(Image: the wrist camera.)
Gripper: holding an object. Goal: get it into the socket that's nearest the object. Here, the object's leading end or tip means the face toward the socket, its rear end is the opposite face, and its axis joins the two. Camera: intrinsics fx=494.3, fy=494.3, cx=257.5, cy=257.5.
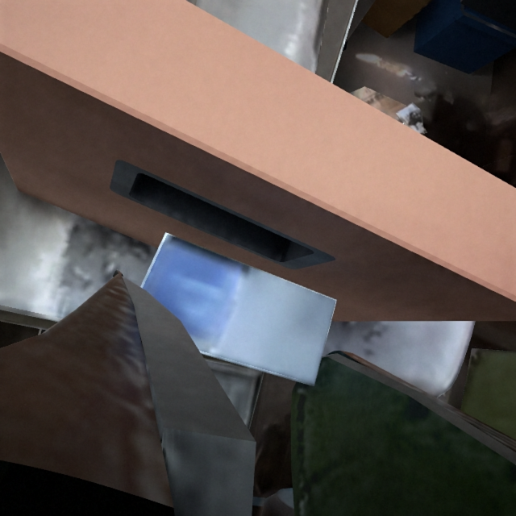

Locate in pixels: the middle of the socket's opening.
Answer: [219, 223]
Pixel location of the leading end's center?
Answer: [245, 271]
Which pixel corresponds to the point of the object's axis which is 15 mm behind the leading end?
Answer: [214, 359]
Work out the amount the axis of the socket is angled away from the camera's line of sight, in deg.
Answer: 74°
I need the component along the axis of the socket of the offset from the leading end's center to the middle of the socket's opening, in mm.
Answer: 6.6 mm
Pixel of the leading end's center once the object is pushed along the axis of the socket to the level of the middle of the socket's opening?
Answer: [258, 234]
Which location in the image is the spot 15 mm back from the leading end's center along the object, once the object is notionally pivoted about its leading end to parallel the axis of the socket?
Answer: [213, 359]
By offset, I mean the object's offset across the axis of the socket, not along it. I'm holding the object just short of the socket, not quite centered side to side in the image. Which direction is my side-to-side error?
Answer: Rightward.
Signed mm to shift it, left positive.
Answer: 6.9 mm
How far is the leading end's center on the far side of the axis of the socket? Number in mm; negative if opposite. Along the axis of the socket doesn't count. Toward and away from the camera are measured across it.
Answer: -1.9
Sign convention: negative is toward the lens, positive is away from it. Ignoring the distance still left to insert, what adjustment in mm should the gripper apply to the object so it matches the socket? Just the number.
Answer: 1.9
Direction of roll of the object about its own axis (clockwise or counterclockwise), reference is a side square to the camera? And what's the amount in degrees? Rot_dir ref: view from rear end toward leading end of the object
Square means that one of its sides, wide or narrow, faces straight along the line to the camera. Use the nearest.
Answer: clockwise, 10°
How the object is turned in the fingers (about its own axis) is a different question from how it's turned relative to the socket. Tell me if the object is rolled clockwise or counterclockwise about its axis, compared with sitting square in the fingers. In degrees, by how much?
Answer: counterclockwise, 7°
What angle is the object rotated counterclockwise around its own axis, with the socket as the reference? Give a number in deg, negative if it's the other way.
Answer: 5
